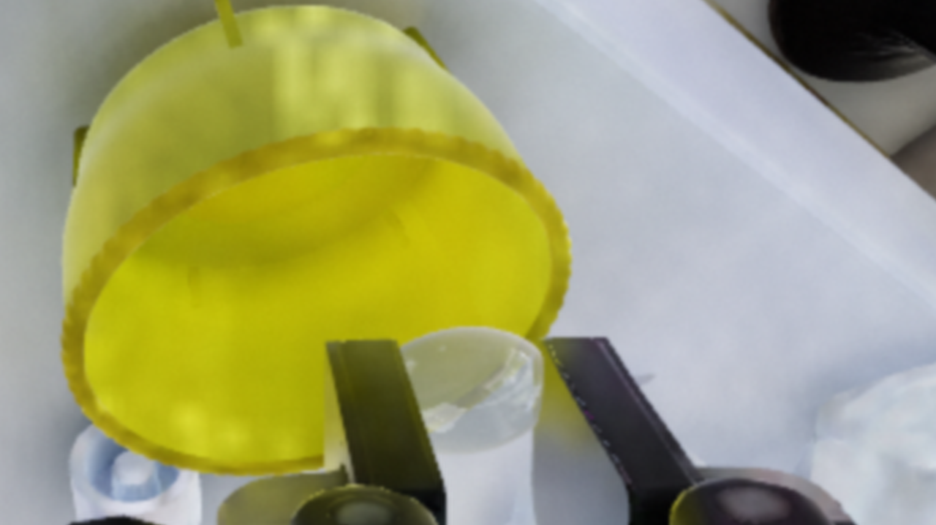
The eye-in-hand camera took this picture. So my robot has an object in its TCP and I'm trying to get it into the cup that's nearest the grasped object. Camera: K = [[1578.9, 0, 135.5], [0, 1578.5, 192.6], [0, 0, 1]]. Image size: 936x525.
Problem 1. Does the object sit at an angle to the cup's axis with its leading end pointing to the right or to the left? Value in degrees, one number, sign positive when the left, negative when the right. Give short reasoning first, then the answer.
Leading end at [458, 370]
10 mm back along its center line: [471, 450]
If it were straight, that would be at [487, 446]
The difference has a component of 16.8 px to the left
At about 9.76 px/mm, that's 16.8 / 9.76 = 1.7 mm
Its back end leans asin(1.7 / 10) = 10° that way, so its leading end points to the right
So: -10
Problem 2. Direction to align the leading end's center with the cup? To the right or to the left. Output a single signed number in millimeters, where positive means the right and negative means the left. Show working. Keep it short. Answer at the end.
Leading end at [458, 370], cup at [320, 327]
Gap along the axis ≈ 11.0 mm
Pushed straight in, it lands at [429, 293]
Its miss has a component of 114.2 px to the right
Scale that way ≈ 8.91 px/mm
Offset = 114.2 / 8.91 = 12.8 mm
So: -12.8
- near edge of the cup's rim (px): [261, 177]
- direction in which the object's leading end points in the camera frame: [0.00, -0.76, 0.65]
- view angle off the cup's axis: 53°
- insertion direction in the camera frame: [-0.16, -0.71, 0.69]
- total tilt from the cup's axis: 10°
